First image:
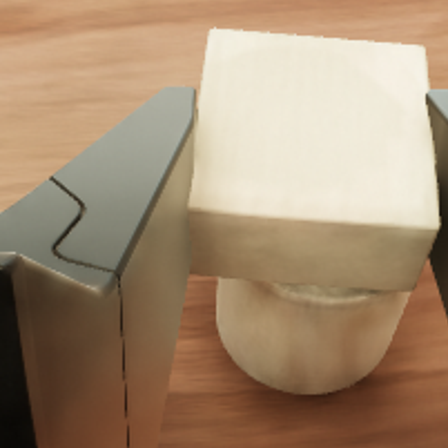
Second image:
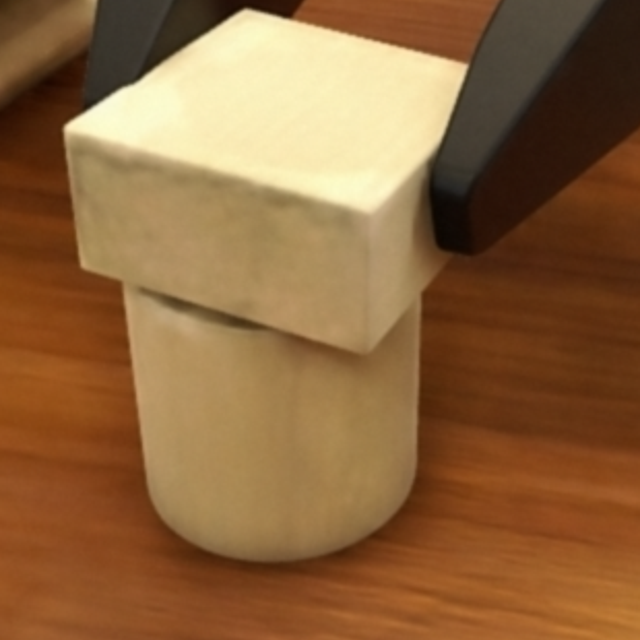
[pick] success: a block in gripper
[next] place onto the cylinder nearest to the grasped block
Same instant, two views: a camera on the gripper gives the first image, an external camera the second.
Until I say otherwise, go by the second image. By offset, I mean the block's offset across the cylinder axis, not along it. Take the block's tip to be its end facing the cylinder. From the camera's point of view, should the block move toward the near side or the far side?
Toward the far side.

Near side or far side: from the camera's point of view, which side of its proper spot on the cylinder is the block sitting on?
Near side

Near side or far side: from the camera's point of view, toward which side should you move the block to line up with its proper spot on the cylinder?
Far side

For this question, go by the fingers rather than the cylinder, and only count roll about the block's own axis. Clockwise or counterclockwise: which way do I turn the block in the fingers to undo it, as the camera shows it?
counterclockwise

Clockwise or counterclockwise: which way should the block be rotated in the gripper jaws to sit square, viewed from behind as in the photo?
Counterclockwise

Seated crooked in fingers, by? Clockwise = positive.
+6°

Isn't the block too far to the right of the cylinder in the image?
Yes

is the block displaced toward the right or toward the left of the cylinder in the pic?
toward the right
